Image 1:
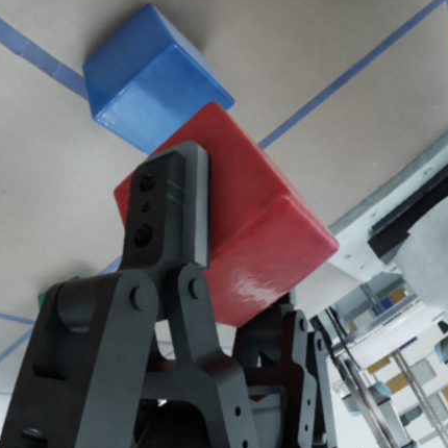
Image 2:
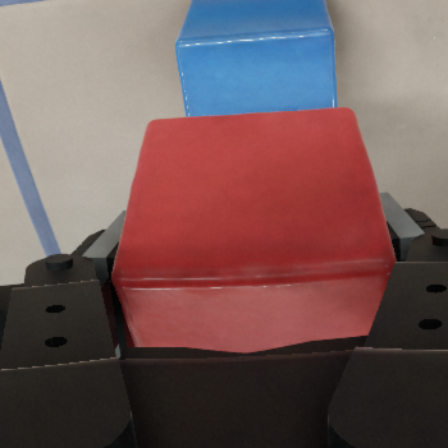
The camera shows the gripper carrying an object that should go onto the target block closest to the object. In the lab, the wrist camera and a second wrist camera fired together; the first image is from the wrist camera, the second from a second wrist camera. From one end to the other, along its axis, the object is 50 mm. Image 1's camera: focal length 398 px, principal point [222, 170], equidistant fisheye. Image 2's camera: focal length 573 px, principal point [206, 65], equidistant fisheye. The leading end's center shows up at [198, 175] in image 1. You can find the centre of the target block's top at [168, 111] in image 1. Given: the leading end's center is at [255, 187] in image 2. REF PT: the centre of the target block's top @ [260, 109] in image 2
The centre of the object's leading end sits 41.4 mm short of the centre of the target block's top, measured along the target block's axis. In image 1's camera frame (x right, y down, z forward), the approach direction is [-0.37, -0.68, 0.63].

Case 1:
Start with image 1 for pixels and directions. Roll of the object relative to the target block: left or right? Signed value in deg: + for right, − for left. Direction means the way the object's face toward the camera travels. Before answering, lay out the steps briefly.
Across its leading end, its midline runs from [153, 215] to [246, 133]
Matched to the target block, that would run from [154, 216] to [245, 132]
So it's rolled about 2° right
Answer: 2
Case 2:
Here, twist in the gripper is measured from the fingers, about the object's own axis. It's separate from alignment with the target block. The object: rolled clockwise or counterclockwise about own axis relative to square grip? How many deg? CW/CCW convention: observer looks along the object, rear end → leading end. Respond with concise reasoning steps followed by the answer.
Across its leading end, its midline runs from [153, 215] to [246, 133]
Square in the fingers, that would run from [153, 215] to [245, 132]
So it's rolled about 1° clockwise
Answer: 1° clockwise
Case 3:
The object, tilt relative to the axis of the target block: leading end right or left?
left
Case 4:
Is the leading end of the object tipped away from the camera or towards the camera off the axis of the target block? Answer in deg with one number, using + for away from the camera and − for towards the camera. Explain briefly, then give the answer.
Leading end at [198, 175]
30 mm back along its center line: [231, 231]
If it were straight, that would be at [228, 237]
The difference has a component of 3.0 px towards the camera
At about 1.51 px/mm, that's 3.0 / 1.51 = 2.0 mm
Its rear end leans asin(2.0 / 30) = 4° that way, so its leading end points away from the camera
Answer: 4
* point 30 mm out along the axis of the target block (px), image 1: [189, 155]
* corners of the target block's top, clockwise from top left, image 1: [92, 121], [175, 42], [237, 104], [163, 166]
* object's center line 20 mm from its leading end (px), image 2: [257, 244]
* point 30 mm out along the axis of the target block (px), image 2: [257, 162]
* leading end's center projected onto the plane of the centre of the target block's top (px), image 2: [259, 108]
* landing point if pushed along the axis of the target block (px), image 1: [168, 112]
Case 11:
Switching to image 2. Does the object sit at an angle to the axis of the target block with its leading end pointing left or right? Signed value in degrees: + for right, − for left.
-3
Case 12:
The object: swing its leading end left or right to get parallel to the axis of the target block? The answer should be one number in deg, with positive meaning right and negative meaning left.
3
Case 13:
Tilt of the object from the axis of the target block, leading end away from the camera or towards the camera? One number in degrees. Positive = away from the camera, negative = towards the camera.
-4
